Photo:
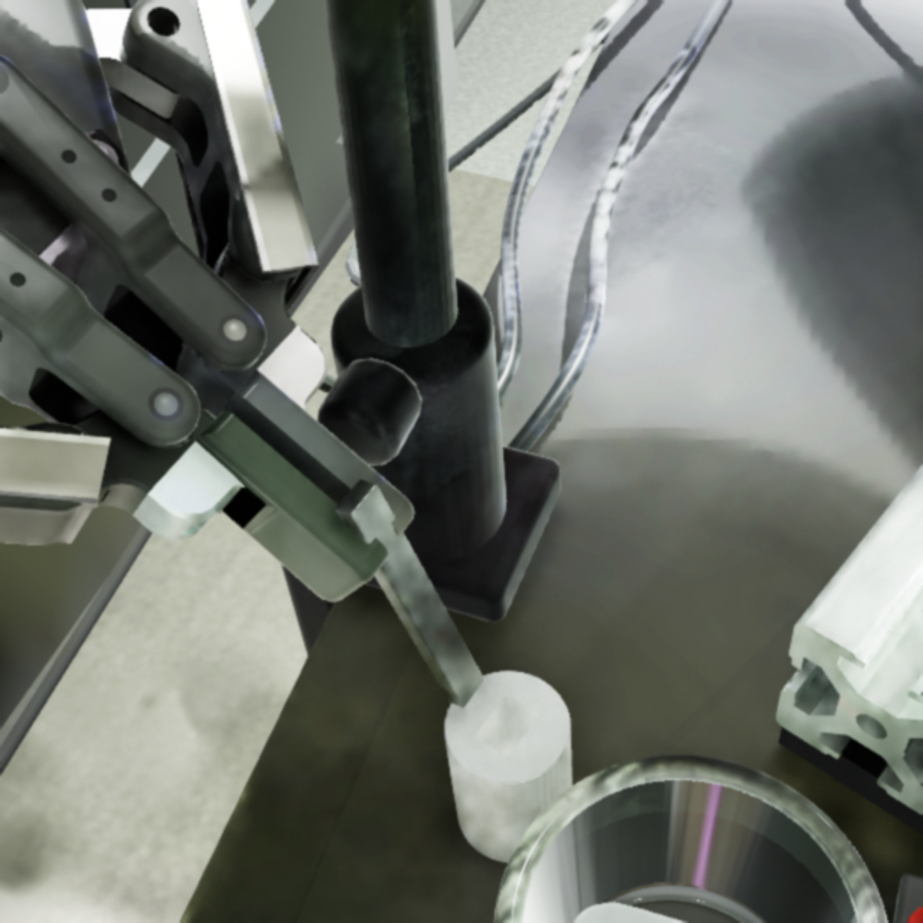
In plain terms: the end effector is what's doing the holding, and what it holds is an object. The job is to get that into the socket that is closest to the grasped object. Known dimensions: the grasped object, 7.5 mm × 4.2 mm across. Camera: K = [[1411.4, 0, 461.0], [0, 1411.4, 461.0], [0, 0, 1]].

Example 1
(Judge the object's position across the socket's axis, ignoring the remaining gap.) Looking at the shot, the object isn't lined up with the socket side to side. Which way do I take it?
Right
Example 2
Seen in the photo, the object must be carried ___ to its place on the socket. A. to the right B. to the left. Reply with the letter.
A
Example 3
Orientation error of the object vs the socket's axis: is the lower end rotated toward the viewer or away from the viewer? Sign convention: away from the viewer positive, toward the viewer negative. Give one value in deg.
-8
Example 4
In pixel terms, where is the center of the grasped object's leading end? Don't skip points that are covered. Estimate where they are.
(467, 691)
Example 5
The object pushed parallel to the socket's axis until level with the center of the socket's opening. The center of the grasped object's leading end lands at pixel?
(468, 700)
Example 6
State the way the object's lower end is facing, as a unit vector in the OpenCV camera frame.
[0.33, 0.68, 0.66]
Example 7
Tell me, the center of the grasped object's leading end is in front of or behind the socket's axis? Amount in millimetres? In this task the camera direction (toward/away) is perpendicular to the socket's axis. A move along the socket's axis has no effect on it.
6 mm behind
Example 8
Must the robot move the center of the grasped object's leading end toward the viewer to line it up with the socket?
Yes
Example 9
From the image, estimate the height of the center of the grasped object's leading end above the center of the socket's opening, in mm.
4
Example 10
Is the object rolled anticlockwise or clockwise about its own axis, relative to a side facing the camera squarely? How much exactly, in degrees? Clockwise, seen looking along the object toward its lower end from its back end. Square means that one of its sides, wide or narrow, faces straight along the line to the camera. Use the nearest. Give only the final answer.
30° anticlockwise
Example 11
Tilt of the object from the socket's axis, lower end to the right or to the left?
Right
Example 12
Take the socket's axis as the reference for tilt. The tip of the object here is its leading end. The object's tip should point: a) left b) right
a
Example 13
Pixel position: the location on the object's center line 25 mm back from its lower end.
(422, 613)
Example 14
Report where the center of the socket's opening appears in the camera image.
(507, 725)
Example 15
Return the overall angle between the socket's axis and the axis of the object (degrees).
17
